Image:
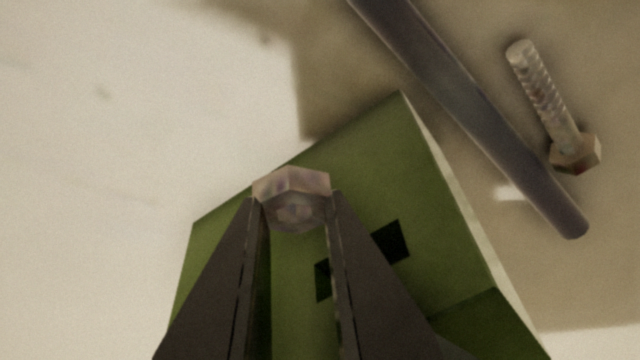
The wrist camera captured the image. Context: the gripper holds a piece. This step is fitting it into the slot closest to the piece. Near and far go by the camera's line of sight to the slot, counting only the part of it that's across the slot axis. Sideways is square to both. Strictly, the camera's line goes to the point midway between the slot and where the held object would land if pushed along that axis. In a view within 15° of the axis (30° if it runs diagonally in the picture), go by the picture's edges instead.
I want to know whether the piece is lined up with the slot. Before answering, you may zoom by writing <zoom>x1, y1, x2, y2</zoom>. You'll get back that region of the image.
<zoom>240, 140, 460, 360</zoom>
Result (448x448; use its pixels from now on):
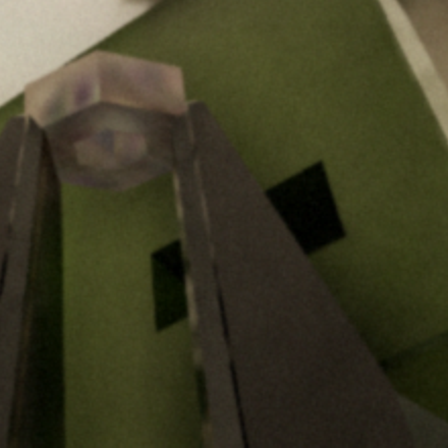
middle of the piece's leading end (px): (153, 153)
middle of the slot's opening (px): (239, 245)
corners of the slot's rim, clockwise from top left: (150, 254), (321, 159), (345, 235), (156, 333)
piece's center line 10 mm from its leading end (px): (67, 97)
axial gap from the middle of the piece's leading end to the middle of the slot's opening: 10 mm
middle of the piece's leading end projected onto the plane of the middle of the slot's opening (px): (225, 226)
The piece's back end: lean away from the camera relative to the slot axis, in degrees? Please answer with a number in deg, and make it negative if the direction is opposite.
-14
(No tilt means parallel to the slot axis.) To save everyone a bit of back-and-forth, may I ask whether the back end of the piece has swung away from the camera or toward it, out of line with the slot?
Toward
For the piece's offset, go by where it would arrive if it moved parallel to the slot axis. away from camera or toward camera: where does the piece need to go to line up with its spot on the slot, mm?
toward camera, 3 mm
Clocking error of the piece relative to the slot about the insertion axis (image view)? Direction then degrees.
CW 10 deg
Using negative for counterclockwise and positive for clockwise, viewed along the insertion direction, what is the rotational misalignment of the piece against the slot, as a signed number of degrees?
+10°
